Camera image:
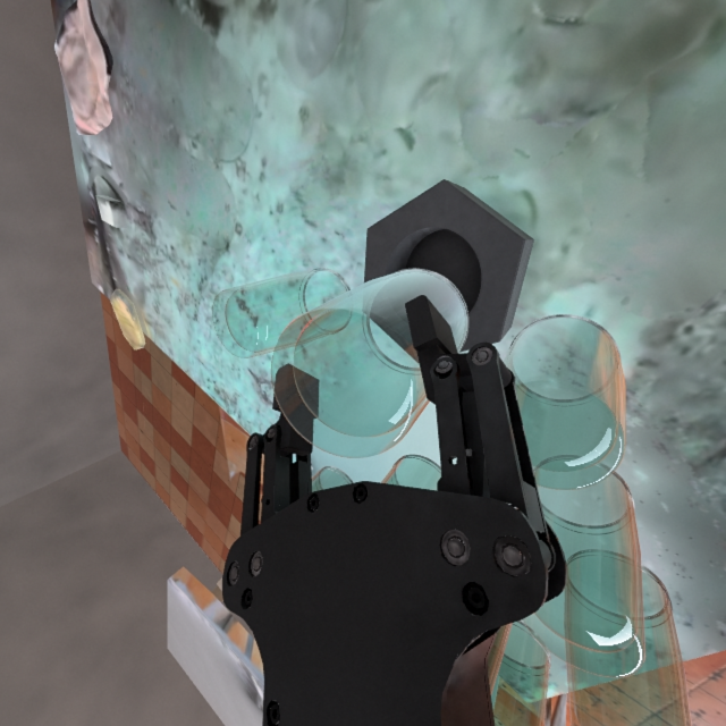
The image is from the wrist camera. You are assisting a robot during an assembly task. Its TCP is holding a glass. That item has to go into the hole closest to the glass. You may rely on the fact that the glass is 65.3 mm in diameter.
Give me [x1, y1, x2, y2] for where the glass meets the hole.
[190, 80, 540, 430]
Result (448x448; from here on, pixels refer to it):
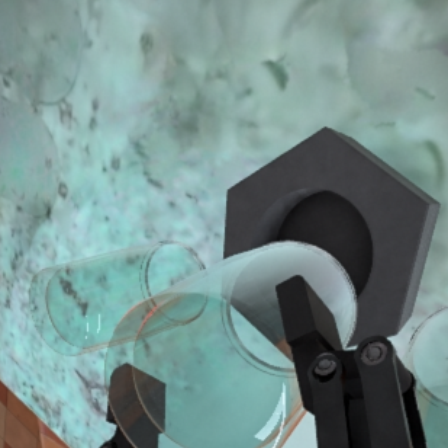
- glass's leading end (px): (288, 309)
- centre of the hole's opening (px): (306, 258)
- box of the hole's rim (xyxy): [250, 188, 372, 320]
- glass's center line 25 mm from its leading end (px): (274, 321)
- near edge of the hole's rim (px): (369, 230)
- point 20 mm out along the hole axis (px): (290, 262)
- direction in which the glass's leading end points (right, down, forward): [0.37, -0.31, 0.87]
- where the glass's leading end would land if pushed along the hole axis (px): (307, 300)
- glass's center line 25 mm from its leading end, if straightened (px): (264, 322)
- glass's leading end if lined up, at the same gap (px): (286, 264)
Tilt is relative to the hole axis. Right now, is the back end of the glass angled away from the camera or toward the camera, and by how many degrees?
Toward the camera, 10.7 degrees
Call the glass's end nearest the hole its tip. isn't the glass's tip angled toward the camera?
no
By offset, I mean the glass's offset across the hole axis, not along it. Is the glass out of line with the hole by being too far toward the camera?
No
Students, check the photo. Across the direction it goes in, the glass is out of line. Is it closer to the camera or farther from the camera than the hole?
Farther
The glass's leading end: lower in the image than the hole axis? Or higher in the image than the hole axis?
lower
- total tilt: 11.1°
